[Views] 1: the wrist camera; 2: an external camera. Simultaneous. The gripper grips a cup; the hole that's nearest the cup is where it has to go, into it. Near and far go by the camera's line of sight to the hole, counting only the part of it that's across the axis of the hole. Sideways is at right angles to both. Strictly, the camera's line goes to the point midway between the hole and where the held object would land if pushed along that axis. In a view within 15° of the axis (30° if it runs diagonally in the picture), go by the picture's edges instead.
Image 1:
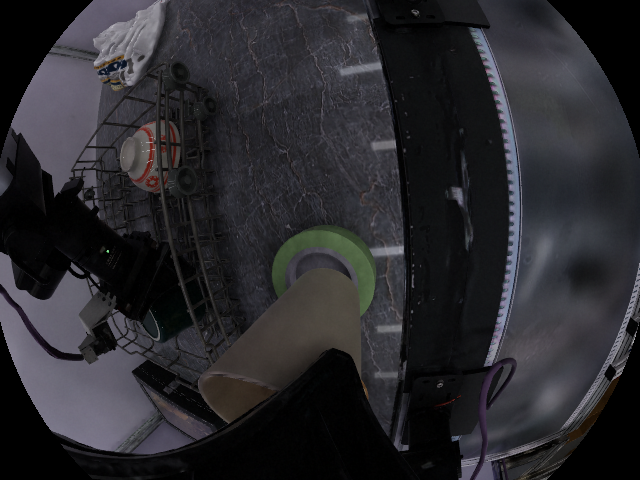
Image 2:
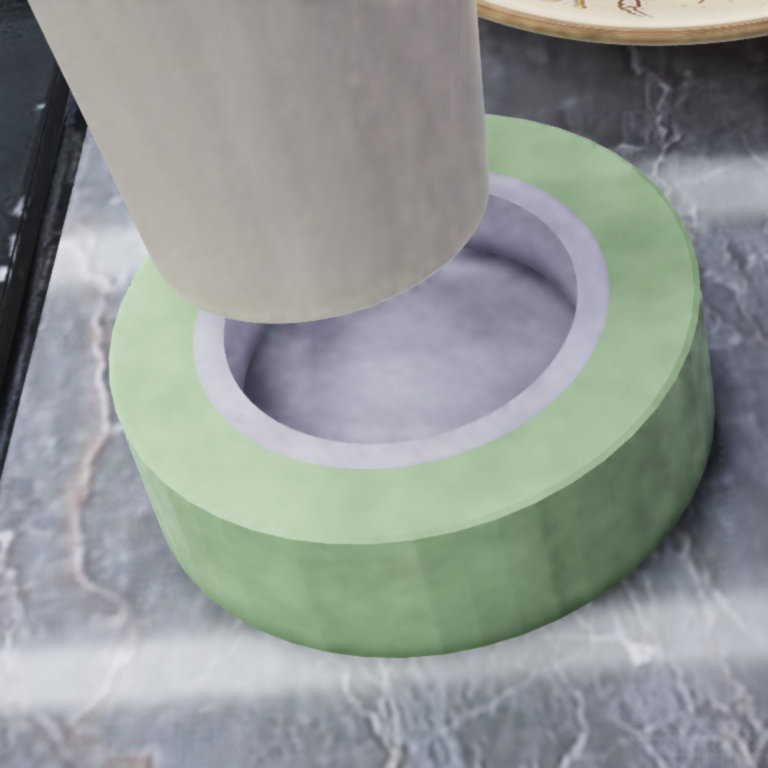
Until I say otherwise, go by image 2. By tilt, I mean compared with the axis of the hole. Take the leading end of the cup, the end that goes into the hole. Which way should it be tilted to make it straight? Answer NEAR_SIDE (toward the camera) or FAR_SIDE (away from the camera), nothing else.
FAR_SIDE

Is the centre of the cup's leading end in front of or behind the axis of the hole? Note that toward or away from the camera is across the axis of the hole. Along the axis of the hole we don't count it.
Behind

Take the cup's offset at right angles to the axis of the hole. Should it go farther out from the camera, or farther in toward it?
Farther in toward the camera, 8 mm.

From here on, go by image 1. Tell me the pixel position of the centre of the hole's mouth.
(320, 283)

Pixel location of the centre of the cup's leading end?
(326, 296)

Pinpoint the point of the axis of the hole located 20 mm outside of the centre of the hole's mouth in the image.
(314, 292)

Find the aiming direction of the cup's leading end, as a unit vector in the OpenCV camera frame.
[0.23, -0.33, 0.91]

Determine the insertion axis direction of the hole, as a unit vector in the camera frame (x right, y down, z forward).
[0.28, -0.22, 0.94]

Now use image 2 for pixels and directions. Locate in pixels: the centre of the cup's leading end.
(322, 222)

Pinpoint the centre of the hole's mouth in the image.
(399, 308)

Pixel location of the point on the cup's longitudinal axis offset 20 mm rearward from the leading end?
(297, 128)

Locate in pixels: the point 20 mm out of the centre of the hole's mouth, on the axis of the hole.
(378, 228)

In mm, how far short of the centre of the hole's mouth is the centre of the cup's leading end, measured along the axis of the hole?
18 mm

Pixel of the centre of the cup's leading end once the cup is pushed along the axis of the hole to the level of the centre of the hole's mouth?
(341, 293)

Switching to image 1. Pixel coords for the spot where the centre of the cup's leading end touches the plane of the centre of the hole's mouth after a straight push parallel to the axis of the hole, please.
(331, 288)
